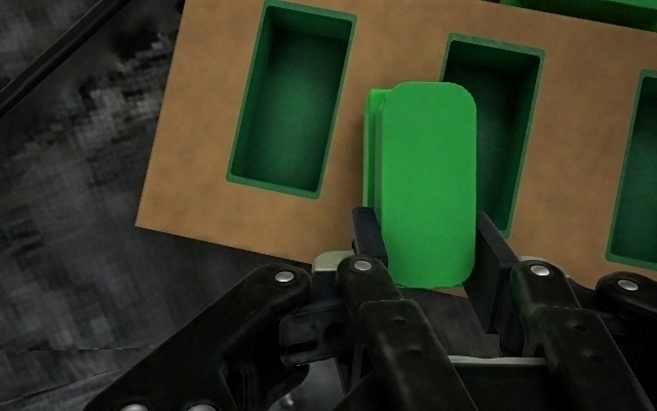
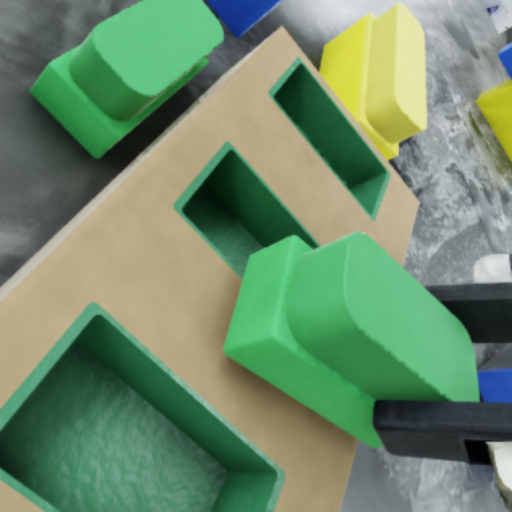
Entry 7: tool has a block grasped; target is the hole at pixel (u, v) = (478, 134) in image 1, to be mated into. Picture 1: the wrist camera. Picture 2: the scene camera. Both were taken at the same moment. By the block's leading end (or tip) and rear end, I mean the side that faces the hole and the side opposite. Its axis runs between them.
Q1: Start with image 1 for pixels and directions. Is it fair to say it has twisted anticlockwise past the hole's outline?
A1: Yes

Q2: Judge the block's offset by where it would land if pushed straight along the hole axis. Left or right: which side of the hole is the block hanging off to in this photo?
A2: left

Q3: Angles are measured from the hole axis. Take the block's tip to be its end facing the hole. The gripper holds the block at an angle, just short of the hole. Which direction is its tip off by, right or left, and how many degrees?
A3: Left, 4 degrees

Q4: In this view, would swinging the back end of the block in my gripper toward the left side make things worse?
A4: No

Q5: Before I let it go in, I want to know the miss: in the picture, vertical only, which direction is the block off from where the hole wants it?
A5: Down
